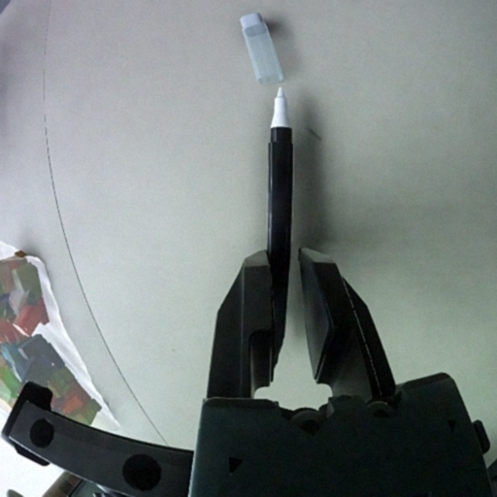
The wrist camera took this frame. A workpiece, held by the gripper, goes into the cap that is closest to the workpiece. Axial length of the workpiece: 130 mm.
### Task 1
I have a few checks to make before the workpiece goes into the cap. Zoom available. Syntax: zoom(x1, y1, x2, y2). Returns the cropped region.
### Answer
zoom(230, 40, 340, 150)
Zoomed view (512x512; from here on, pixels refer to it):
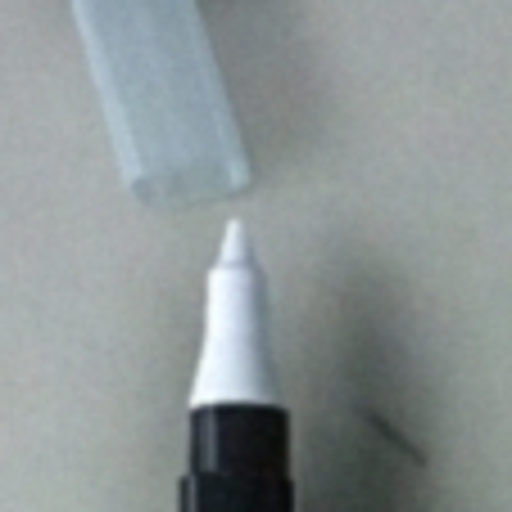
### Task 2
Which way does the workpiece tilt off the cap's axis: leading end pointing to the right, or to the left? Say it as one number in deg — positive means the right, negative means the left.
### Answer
13.6
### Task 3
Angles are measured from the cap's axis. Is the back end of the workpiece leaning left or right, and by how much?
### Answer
Left, 13.6°
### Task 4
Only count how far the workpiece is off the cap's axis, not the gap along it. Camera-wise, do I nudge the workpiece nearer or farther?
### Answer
farther
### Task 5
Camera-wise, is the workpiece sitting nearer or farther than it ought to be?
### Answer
nearer
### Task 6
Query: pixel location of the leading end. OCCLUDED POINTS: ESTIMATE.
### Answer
(237, 217)
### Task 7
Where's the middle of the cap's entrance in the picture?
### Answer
(190, 183)
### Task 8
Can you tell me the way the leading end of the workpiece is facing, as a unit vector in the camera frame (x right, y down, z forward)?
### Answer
[0.00, -0.96, -0.29]
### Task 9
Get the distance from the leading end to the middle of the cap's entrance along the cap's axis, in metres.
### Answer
0.0056
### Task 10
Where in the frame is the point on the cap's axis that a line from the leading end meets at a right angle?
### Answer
(206, 239)
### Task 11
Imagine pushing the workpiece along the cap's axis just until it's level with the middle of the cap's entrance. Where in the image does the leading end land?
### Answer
(220, 160)
